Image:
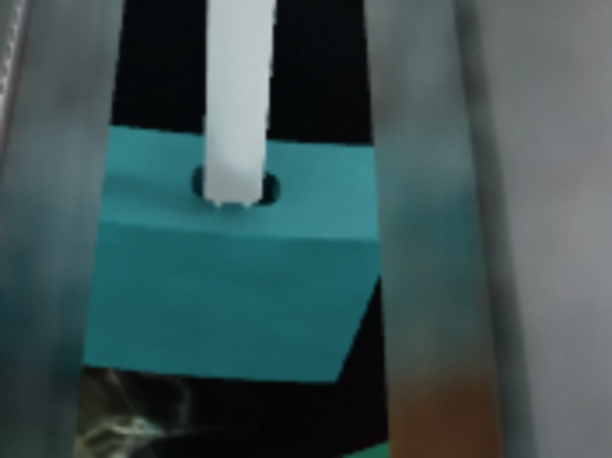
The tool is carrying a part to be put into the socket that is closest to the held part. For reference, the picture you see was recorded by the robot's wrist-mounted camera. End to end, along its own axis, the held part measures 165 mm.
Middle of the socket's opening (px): x=235, y=185
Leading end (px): x=232, y=205
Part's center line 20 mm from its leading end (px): x=232, y=97
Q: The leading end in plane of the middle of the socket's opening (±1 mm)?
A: Yes
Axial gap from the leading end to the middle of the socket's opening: 0.7 mm
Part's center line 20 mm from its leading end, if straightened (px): x=254, y=99
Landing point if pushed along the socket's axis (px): x=231, y=208
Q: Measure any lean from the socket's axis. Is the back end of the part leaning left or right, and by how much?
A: Left, 7°
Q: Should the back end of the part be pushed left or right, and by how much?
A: Right, 7°
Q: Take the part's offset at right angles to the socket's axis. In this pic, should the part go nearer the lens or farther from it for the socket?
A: Farther
